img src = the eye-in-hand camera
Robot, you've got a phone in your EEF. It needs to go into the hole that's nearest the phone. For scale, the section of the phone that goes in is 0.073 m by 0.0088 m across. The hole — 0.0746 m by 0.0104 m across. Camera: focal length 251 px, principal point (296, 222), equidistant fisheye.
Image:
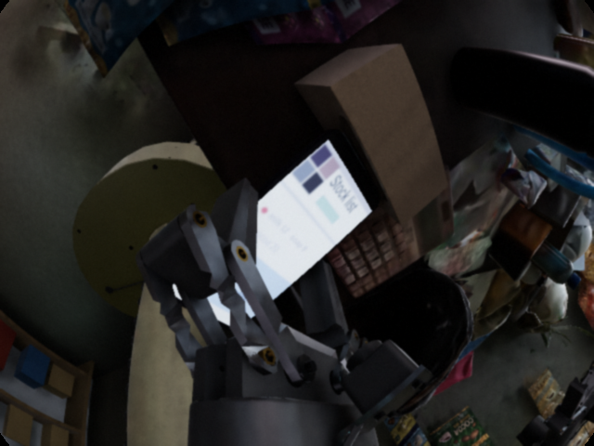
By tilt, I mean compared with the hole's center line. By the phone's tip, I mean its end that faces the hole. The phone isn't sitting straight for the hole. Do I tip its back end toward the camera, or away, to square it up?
Away
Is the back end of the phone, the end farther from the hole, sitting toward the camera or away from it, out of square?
Toward the camera
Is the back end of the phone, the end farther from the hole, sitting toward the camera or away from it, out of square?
Toward the camera
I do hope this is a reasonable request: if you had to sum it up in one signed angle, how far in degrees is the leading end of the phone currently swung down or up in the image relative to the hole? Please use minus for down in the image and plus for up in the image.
+4.3°
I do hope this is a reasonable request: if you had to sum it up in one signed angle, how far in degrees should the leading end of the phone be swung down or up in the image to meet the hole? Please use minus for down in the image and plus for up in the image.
-4.3°
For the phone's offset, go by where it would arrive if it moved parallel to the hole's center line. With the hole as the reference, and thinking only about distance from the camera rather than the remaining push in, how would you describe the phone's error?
Further from the camera than the target
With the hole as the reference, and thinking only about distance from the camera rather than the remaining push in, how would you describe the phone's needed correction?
Closer to the camera
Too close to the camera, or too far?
Too far.
